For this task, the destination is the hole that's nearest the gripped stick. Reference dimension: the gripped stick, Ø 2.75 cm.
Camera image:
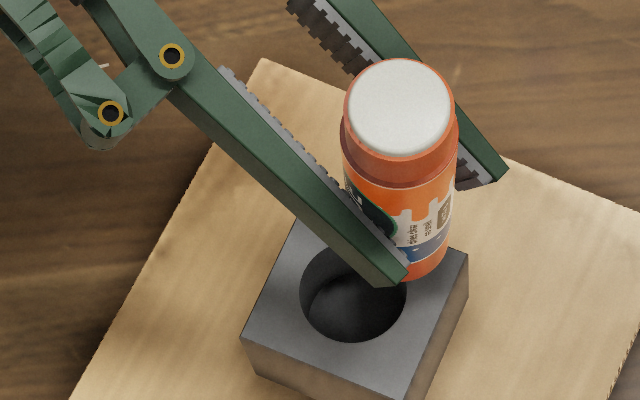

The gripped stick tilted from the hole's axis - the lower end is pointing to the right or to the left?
Left
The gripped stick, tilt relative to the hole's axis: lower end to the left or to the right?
Left
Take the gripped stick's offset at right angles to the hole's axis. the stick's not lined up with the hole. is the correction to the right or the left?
to the left
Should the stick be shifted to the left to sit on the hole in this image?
Yes
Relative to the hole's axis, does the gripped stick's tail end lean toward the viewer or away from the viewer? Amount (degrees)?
4° toward
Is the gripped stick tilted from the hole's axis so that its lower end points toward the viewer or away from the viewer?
Away
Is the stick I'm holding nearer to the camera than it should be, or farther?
It's farther than it should be.
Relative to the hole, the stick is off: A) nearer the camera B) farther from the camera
B
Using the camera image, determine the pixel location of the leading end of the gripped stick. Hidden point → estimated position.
(399, 234)
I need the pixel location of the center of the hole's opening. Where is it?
(352, 291)
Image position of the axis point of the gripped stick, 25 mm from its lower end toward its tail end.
(399, 206)
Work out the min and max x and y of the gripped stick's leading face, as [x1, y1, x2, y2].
[350, 188, 449, 282]
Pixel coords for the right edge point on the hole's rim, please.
(406, 282)
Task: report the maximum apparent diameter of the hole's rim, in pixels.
108
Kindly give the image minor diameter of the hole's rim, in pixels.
101
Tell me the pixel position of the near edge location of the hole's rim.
(360, 342)
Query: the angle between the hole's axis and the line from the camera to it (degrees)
19
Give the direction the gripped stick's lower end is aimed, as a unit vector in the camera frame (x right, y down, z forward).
[0.05, 0.32, 0.94]
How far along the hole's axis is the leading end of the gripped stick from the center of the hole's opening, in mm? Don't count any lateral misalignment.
14.2 mm
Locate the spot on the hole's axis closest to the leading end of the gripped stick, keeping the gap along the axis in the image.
(349, 274)
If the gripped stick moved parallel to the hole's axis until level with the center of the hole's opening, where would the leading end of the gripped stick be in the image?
(402, 252)
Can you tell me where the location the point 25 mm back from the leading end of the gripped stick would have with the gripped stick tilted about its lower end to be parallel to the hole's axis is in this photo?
(395, 201)
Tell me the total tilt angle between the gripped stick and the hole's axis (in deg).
4
